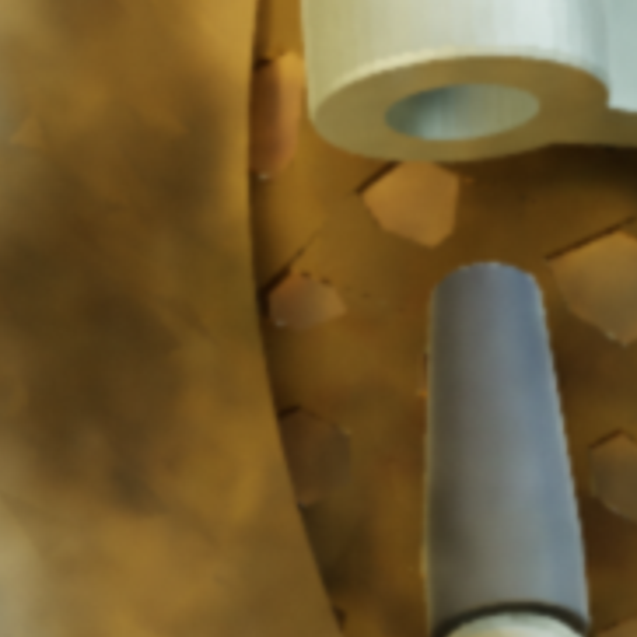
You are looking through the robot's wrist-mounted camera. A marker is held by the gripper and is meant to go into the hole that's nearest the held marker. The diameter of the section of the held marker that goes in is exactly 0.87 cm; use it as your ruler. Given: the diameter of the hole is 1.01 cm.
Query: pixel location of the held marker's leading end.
(484, 293)
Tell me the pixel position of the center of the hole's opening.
(461, 112)
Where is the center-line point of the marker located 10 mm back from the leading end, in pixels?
(494, 430)
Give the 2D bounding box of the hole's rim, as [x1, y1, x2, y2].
[384, 84, 538, 139]
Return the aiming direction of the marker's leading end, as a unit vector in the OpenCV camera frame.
[-0.06, -0.94, 0.34]
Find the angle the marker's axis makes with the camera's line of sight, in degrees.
55.3
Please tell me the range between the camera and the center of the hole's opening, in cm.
13.0 cm
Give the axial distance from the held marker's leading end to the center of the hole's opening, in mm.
12
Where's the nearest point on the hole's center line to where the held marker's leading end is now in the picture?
(475, 304)
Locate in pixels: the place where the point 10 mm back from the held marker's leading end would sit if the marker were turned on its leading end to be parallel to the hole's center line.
(496, 450)
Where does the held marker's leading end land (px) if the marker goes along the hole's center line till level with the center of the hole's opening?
(469, 98)
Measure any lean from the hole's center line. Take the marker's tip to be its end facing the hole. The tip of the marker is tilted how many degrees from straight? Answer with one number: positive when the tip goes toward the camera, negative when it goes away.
-20.6°
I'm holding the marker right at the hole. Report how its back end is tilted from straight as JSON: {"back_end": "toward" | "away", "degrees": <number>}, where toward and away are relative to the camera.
{"back_end": "toward", "degrees": 20.6}
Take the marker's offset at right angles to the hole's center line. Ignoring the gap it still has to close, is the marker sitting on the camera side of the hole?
Yes
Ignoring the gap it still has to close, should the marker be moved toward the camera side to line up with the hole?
No
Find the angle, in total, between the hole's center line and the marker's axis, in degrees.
20.6
